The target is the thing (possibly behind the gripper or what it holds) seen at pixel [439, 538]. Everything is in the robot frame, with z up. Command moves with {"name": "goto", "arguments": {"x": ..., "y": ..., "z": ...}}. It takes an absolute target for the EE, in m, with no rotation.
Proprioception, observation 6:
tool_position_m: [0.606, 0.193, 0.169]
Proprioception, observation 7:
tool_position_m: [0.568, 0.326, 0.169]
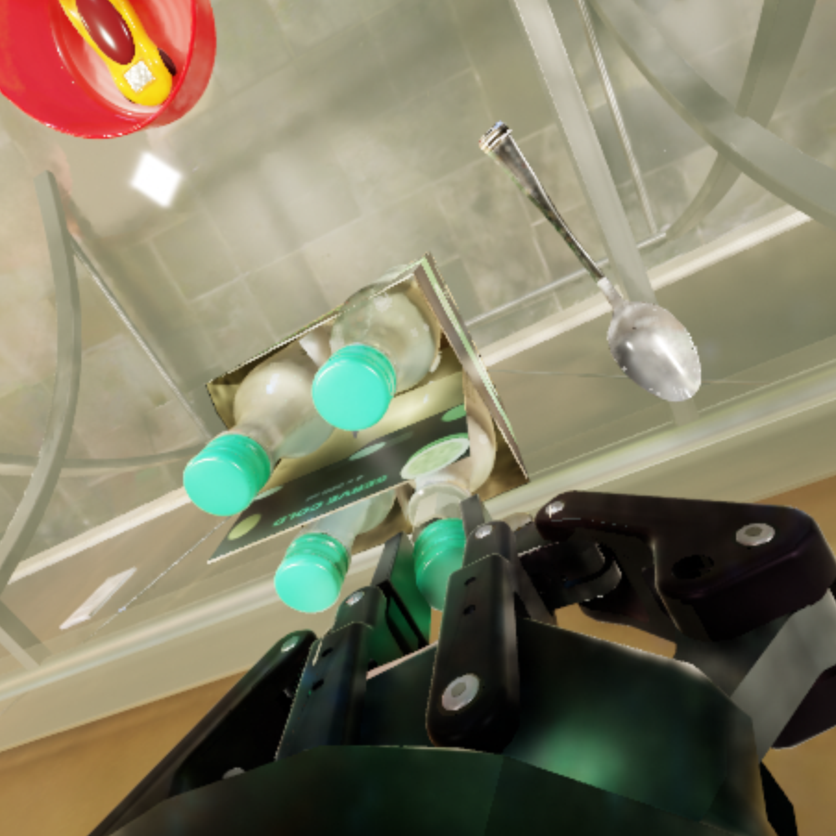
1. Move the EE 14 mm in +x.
{"name": "goto", "arguments": {"x": 0.582, "y": 0.326, "z": 0.169}}
